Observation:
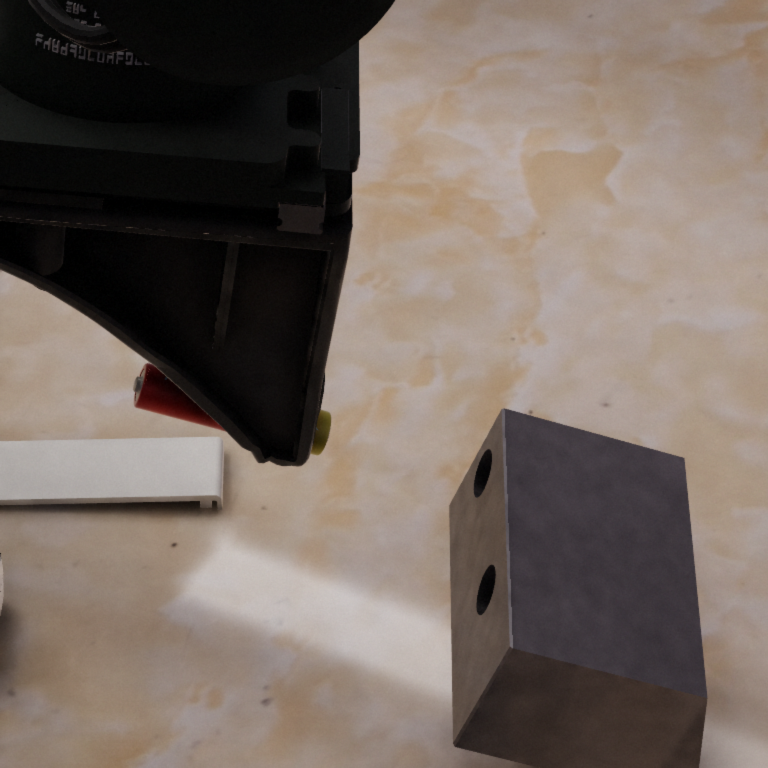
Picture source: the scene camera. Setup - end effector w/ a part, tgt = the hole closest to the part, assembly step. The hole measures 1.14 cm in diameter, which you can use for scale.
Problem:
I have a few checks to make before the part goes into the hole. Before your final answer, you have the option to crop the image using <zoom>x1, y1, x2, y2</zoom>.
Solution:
<zoom>270, 320, 600, 650</zoom>
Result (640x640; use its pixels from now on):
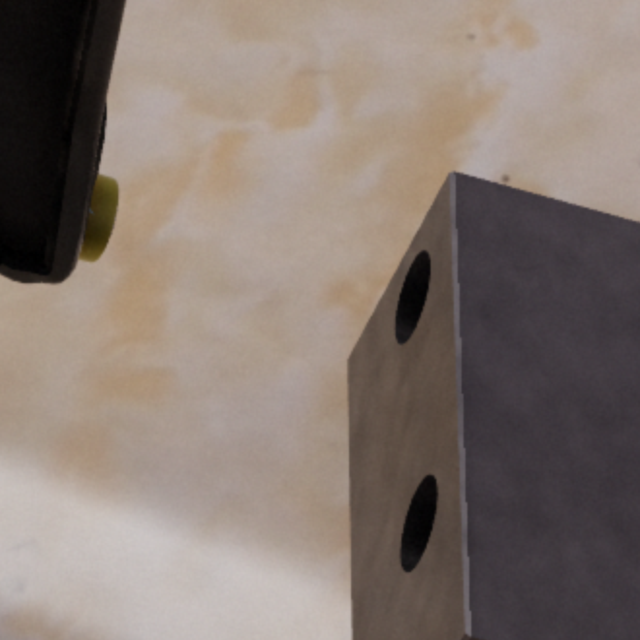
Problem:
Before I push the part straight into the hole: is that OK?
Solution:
No. Shift the part 0.8 mm up in the image and 7.9 mm farther from the camera. Then slide it straight in.
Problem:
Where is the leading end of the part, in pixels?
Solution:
(108, 222)
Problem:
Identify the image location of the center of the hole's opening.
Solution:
(412, 297)
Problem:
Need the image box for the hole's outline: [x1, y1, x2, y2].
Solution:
[394, 250, 430, 344]
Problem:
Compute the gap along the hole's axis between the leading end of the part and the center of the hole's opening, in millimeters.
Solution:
39.5
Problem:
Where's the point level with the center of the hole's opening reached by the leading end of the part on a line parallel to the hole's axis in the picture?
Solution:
(428, 308)
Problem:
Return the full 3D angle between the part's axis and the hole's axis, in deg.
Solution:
0
